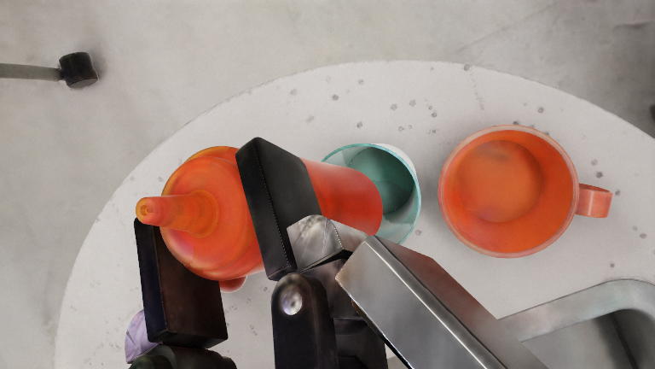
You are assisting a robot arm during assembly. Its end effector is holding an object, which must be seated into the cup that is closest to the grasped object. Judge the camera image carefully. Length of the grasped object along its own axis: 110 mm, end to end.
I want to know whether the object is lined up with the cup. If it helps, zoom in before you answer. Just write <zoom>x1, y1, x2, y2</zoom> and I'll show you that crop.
<zoom>130, 29, 470, 369</zoom>
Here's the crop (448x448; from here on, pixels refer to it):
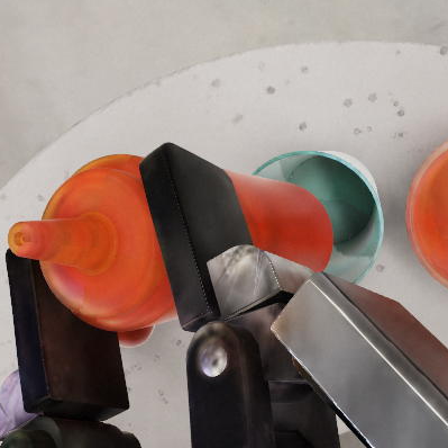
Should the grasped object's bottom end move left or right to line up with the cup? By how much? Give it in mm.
right, 6.6 mm
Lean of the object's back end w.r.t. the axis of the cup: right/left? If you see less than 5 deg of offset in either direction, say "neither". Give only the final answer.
left
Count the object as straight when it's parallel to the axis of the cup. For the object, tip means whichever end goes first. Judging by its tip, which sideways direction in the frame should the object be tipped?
Left
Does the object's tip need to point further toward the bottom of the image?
No
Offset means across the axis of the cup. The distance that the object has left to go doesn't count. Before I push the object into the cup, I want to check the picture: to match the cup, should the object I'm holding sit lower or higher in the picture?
higher
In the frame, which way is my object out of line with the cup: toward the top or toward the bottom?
bottom
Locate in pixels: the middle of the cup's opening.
(305, 227)
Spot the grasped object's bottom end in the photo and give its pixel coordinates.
(280, 237)
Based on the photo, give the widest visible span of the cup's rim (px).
146 px
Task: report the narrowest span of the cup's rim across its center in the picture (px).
143 px
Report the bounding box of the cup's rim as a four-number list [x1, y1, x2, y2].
[234, 154, 379, 298]
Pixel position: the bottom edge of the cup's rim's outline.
(304, 300)
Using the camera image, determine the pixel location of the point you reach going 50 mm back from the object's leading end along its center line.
(210, 251)
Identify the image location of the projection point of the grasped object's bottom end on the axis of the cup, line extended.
(302, 231)
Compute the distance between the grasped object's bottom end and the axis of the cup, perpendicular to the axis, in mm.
7.0 mm
